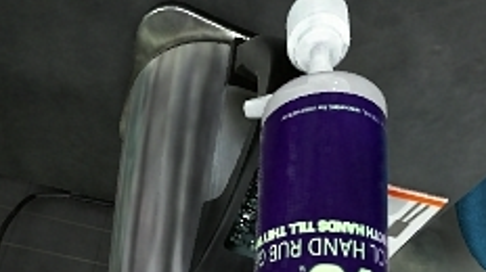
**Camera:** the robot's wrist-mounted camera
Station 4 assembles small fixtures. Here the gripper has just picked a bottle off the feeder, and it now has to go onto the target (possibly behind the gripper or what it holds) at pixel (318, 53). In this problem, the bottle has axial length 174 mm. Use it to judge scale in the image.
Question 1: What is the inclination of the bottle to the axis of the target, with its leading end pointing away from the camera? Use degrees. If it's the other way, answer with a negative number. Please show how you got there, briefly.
Leading end at (322,109)
50 mm back along its center line: (320,226)
If it were straight, that would be at (328,207)
The difference has a component of 21.9 px away from the camera
At about 1.8 px/mm, that's 21.9 / 1.8 = 12.2 mm
Its rear end leans asin(12.2 / 50) = 14° that way, so its leading end points towards the camera
So: -14

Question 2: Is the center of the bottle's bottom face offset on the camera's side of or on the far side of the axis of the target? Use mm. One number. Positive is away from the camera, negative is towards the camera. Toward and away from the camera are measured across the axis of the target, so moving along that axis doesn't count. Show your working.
Leading end at (322,109), target at (318,53)
Gap along the axis ≈ 34.1 mm
Pushed straight on, it lands at (318,57)
Its miss has a component of 3.5 px away from the camera
Scale that way ≈ 2.2 px/mm
Offset = 3.5 / 2.2 = 1.6 mm
So: 1.6
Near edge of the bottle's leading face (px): (318,68)
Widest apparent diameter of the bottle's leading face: 117 px
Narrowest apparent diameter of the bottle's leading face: 74 px
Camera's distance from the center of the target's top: 22.2 cm
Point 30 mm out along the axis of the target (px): (321,99)
